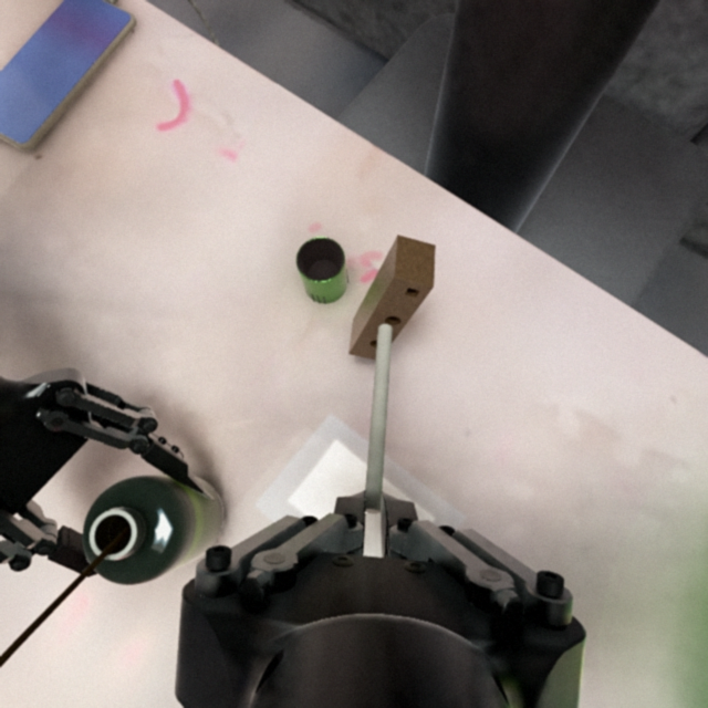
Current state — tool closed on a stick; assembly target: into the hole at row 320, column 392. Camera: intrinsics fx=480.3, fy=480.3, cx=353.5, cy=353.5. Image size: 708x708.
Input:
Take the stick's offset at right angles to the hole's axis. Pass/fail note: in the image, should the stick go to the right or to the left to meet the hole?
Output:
To the right

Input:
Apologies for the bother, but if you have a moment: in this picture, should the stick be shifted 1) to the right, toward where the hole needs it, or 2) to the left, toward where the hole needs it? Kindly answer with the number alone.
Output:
1

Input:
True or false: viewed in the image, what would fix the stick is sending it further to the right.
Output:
True

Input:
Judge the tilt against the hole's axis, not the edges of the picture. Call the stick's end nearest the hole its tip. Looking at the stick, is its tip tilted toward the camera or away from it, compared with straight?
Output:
away

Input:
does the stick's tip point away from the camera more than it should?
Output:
yes

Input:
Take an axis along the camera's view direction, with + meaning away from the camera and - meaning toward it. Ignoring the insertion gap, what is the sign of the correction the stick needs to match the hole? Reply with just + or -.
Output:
+

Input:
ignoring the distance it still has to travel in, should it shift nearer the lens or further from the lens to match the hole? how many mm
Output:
further from the lens, 12.2 mm
